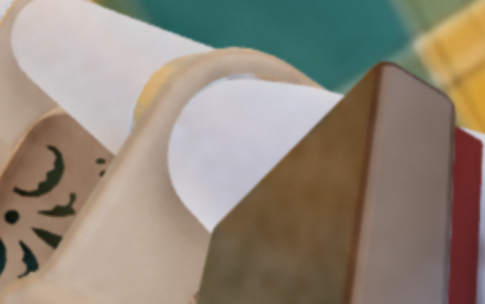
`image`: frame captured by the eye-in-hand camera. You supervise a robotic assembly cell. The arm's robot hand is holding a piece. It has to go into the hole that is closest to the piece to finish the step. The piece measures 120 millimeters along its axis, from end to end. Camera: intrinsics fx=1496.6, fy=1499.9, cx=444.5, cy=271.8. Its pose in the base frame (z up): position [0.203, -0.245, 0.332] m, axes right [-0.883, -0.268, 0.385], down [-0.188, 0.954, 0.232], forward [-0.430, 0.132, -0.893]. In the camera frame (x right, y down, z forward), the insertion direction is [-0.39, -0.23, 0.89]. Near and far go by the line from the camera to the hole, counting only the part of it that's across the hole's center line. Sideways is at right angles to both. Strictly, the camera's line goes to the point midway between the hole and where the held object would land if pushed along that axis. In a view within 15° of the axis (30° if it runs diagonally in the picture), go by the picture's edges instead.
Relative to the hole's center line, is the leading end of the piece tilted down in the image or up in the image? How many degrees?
Down, 2°

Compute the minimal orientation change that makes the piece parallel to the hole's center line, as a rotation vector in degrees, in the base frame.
[-2, 0, 0]

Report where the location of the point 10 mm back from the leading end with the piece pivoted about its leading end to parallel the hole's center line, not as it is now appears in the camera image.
(270, 172)

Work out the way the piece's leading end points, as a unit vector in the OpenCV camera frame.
[-0.39, -0.20, 0.90]

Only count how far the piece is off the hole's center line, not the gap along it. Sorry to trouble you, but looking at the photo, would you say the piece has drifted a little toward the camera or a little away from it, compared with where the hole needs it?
toward

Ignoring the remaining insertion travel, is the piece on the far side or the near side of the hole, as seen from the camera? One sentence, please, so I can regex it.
It is on the near side.

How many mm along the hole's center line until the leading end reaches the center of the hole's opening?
4.4 mm

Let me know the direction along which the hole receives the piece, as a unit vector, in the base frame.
[0.00, 0.00, -1.00]

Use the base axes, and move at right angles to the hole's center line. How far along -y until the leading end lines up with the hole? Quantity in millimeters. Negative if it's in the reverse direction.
-0.1

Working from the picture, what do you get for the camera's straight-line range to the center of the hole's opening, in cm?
15.5 cm

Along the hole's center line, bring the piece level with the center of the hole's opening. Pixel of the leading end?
(231, 148)

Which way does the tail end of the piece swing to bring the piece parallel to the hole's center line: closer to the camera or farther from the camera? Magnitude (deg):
Farther, 1°

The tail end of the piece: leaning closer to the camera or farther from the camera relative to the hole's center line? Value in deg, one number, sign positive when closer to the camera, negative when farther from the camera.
1

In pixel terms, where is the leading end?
(242, 155)

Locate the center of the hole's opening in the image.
(248, 152)
